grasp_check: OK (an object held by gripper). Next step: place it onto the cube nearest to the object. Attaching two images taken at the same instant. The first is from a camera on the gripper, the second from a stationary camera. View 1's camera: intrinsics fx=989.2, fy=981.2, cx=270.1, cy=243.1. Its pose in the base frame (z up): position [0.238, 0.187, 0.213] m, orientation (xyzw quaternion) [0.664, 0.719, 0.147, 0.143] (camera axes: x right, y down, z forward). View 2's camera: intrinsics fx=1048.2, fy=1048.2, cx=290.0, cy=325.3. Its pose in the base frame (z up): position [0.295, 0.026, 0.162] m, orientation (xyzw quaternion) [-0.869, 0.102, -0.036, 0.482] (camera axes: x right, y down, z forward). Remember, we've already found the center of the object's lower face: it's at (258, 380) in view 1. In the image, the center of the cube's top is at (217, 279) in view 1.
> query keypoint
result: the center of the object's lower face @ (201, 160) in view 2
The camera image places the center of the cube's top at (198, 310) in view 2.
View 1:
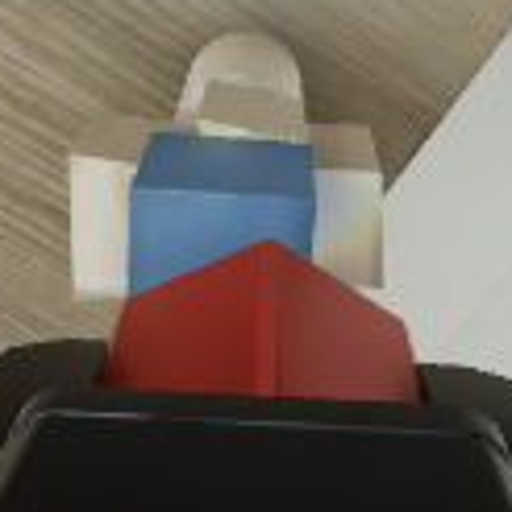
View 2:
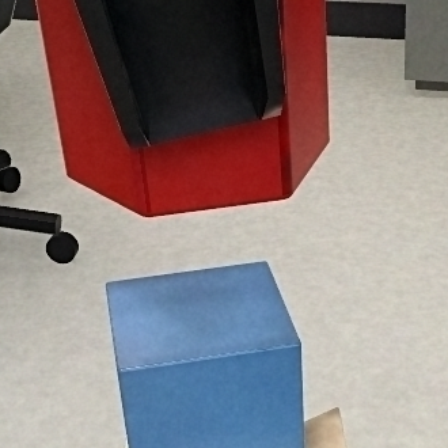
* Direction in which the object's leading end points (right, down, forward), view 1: [0.01, -0.39, 0.92]
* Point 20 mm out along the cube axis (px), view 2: (188, 206)
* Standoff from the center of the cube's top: 24.5 mm
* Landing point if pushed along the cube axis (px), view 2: (212, 286)
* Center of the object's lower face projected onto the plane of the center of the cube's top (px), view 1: (261, 302)

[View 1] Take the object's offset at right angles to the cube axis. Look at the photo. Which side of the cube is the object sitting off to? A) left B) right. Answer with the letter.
B

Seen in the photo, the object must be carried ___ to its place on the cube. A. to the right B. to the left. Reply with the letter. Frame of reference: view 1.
B

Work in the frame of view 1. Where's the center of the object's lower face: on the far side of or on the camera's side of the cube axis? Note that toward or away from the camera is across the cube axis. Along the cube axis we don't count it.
Far side

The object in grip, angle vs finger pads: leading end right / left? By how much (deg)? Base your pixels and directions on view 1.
Hard to tell from this view: probably between 23 deg left and 18 deg right. A closer look or another angle would help.
